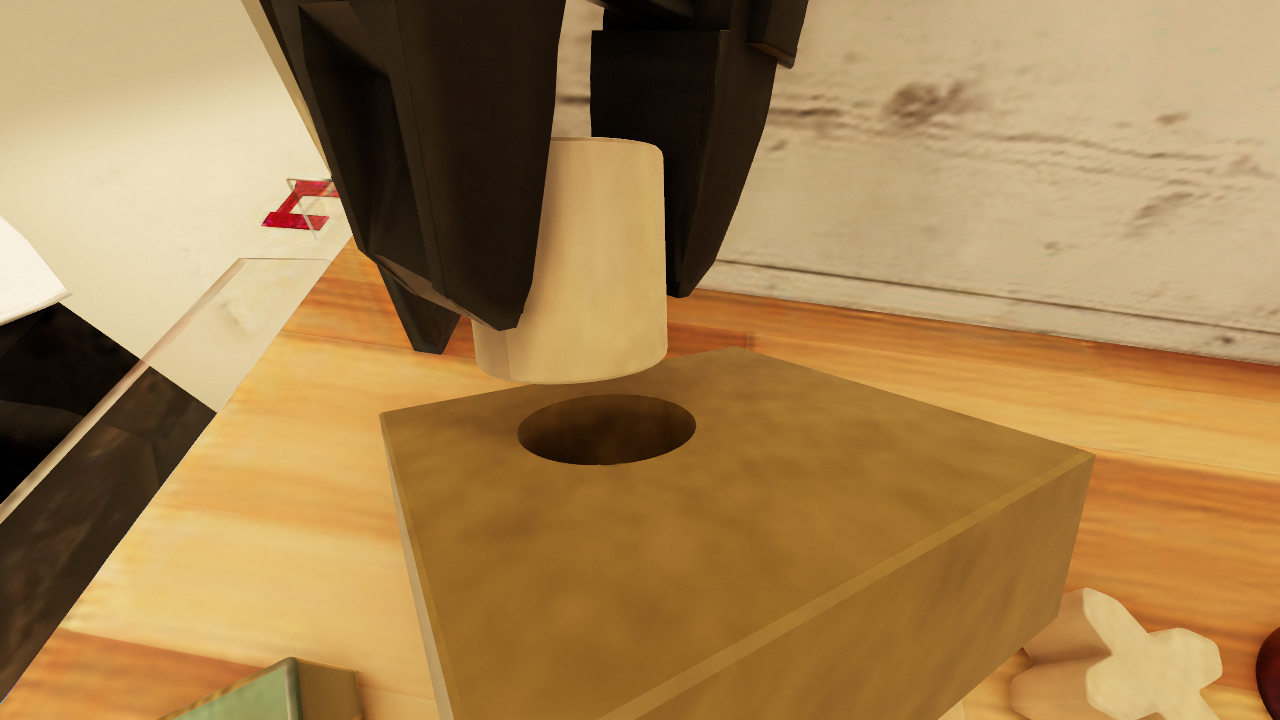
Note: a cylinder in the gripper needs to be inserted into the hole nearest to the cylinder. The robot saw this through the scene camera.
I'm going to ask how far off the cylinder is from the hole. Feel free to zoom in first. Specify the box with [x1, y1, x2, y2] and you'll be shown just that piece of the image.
[310, 70, 840, 600]
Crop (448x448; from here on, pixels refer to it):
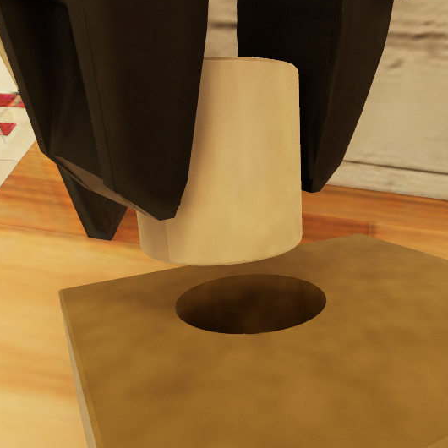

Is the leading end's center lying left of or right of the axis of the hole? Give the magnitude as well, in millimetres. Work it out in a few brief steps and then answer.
Leading end at (223, 243), hole at (251, 299)
Gap along the axis ≈ 13.5 mm
Pushed straight in, it lands at (227, 310)
Its miss has a component of 24.2 px left
Scale that way ≈ 5.04 px/mm
Offset = 24.2 / 5.04 = 4.8 mm
Answer: Left, 4.8 mm

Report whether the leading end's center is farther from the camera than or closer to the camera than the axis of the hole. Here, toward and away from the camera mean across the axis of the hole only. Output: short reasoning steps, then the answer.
Leading end at (223, 243), hole at (251, 299)
Gap along the axis ≈ 13.5 mm
Pushed straight in, it lands at (227, 310)
Its miss has a component of 10.1 px closer to the camera
Scale that way ≈ 2.0 px/mm
Offset = 10.1 / 2.0 = 5.0 mm
Answer: Closer

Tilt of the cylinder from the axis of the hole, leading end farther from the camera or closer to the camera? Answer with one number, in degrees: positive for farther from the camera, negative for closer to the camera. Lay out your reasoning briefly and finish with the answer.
If it were straight, the cylinder would be seen about 75° from end-on
It's seen about 75° from end-on
Its tail end leans 75 - 75 = 0°
Answer: 0
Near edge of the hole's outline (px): (255, 333)
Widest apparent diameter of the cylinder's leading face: 161 px
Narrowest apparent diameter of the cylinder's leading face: 41 px
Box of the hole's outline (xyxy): [175, 274, 326, 334]
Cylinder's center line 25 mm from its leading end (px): (213, 100)
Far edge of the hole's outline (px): (248, 274)
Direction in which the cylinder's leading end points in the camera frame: [0.04, 0.96, 0.26]
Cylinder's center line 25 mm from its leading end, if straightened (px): (214, 100)
